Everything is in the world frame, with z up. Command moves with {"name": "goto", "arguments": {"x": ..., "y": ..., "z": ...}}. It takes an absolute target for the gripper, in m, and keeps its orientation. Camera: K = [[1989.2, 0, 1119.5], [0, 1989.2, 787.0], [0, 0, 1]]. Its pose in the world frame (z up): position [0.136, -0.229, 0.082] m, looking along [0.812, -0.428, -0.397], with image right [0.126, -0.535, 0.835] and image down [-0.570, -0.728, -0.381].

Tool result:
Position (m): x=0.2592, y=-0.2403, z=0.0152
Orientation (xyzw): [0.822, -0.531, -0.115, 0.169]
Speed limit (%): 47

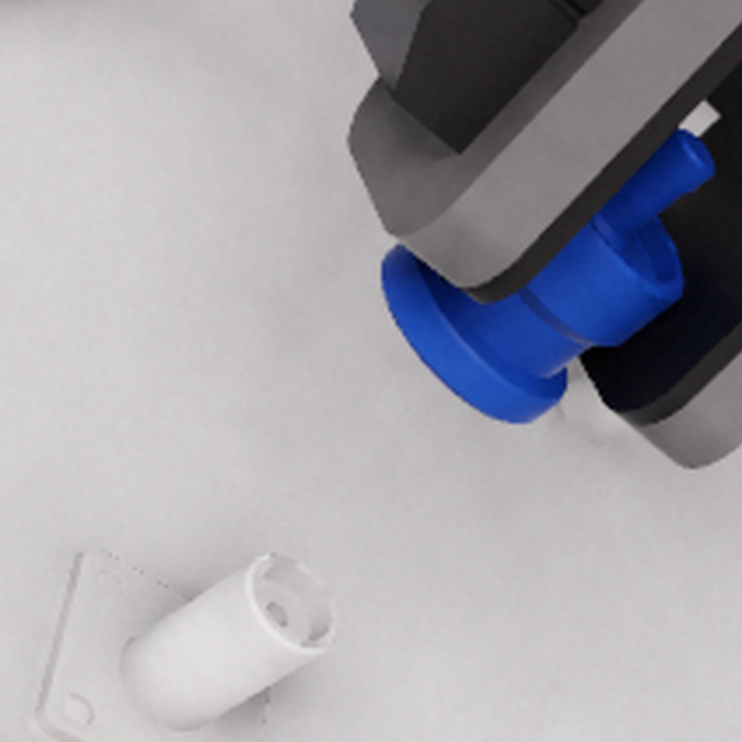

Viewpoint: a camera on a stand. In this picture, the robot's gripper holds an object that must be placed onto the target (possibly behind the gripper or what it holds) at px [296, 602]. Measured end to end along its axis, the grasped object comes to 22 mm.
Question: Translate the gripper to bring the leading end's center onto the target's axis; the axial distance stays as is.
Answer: {"name": "goto", "arguments": {"x": 0.2599, "y": -0.2494, "z": 0.0152}}
